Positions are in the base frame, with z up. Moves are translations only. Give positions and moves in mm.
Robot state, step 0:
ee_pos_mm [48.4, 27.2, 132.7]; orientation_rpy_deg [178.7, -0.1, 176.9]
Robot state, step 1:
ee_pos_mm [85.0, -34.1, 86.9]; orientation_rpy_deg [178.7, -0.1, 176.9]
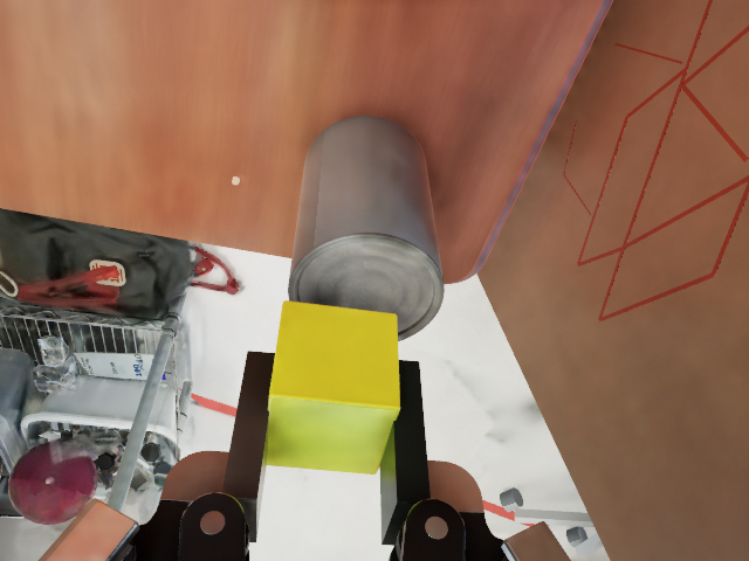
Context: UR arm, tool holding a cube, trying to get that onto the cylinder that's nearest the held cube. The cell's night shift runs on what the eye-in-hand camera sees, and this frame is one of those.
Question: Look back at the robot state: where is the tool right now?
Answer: [85.0, -34.1, 86.9]
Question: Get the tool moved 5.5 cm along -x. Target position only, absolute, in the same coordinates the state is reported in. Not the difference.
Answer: [30.0, -34.1, 86.9]
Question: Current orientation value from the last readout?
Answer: [178.7, -0.1, 176.9]
